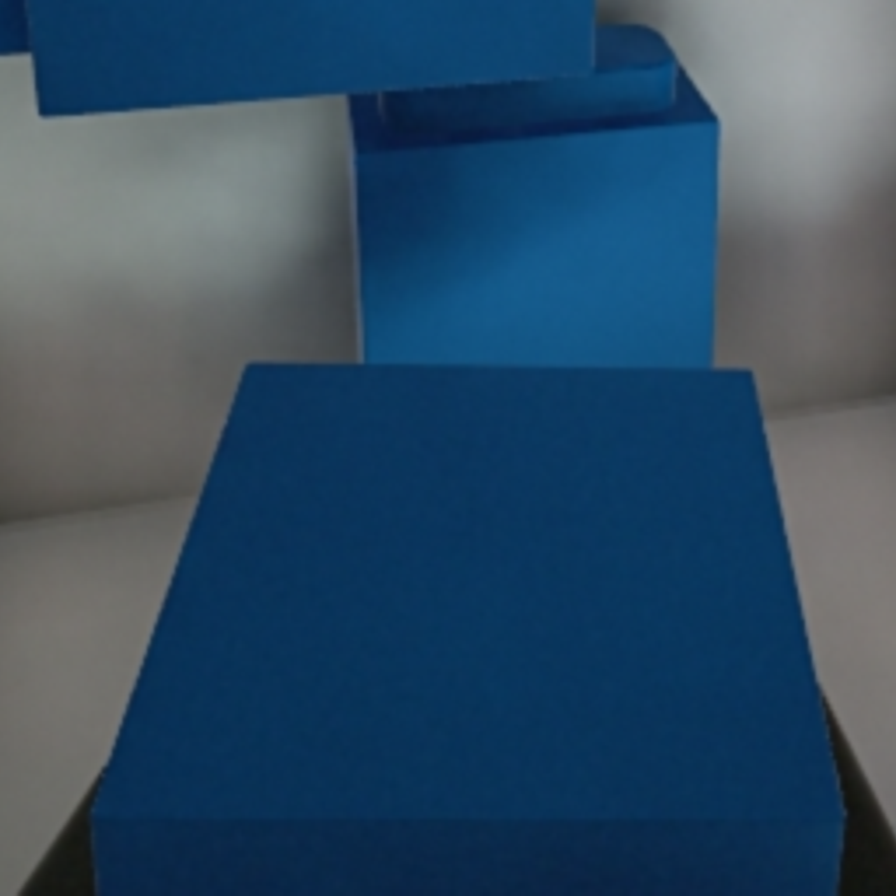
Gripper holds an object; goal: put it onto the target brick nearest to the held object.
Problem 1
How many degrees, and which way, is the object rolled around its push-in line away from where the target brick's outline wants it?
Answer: 2° clockwise.
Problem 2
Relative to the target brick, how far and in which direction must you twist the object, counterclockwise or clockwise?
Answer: Twist it 2° counterclockwise.
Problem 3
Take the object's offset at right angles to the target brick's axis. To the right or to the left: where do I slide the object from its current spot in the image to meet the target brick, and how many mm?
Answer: To the right, 8.7 mm
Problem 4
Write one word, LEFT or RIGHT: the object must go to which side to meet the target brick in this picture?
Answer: RIGHT
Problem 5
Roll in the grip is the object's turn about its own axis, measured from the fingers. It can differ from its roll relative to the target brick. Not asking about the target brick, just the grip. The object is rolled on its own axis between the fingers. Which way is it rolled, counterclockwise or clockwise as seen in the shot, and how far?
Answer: Clockwise, 2°
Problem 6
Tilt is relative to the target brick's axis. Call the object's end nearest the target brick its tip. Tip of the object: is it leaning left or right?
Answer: Right.
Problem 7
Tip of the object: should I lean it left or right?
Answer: Left.
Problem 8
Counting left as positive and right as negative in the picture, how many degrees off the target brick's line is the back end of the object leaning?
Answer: 11°
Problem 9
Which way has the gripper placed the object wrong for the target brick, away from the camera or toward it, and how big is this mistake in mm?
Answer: Toward the camera, 2.5 mm.
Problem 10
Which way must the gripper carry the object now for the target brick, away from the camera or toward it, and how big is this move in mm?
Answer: Away from the camera, 2.5 mm.
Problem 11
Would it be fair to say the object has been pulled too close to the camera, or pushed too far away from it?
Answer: pulled
